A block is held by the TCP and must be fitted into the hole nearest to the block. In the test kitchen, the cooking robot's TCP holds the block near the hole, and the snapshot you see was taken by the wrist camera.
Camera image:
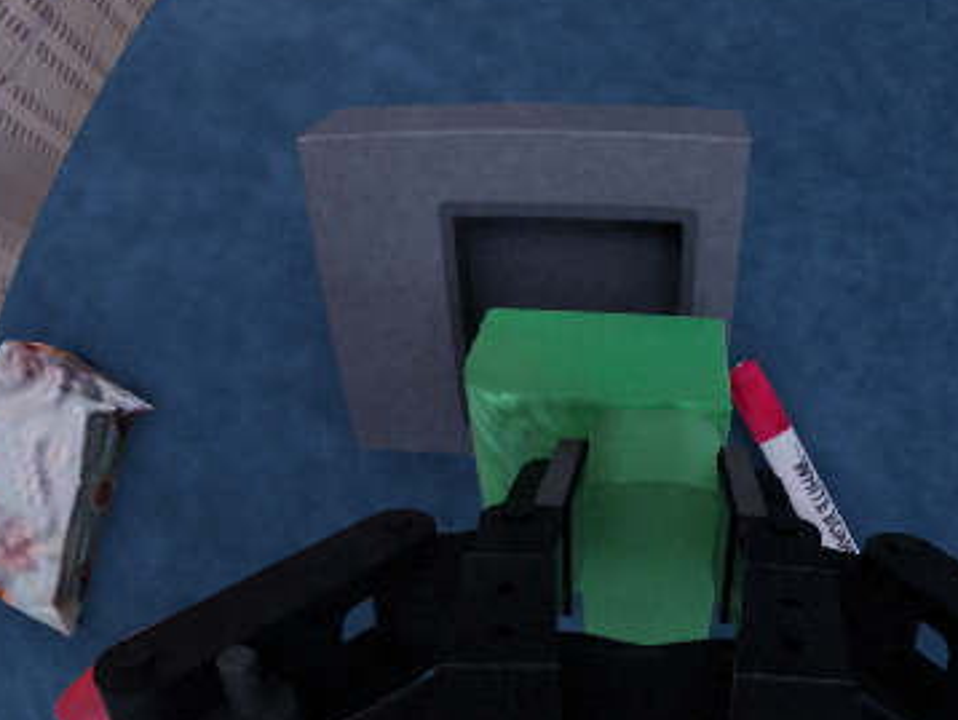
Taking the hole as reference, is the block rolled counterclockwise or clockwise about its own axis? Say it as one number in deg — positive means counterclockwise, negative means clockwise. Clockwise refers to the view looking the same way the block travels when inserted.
0
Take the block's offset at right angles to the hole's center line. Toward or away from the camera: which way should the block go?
Toward the camera
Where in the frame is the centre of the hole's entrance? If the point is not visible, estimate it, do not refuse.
[568, 326]
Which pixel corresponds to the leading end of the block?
[604, 413]
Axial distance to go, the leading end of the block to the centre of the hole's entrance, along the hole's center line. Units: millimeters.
22 mm
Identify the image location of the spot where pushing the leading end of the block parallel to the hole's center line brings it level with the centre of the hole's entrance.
[609, 368]
